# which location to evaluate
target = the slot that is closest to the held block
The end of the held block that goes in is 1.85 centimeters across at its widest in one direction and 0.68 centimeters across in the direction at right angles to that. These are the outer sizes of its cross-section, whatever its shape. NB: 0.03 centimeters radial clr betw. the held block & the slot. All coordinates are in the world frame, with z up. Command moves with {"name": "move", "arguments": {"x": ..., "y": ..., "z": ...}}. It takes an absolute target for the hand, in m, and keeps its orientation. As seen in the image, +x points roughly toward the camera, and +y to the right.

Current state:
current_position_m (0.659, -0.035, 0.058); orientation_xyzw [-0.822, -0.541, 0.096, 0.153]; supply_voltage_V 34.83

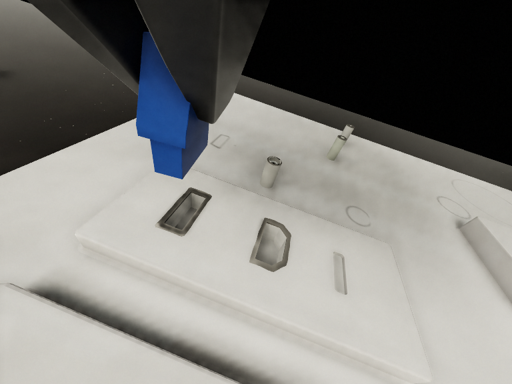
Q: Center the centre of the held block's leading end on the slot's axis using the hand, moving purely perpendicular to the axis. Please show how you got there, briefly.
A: Now at (0.659, -0.035, 0.058)
Move by (-0.007, 0.000, 0.000)
x: 0.659 - 0.007 = 0.652
y: -0.035 + 0.000 = -0.035
z: 0.058 + 0.000 = 0.058
Answer: {"name": "move", "arguments": {"x": 0.652, "y": -0.035, "z": 0.058}}
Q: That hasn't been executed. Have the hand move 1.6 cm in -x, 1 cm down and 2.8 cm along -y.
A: {"name": "move", "arguments": {"x": 0.643, "y": -0.063, "z": 0.048}}
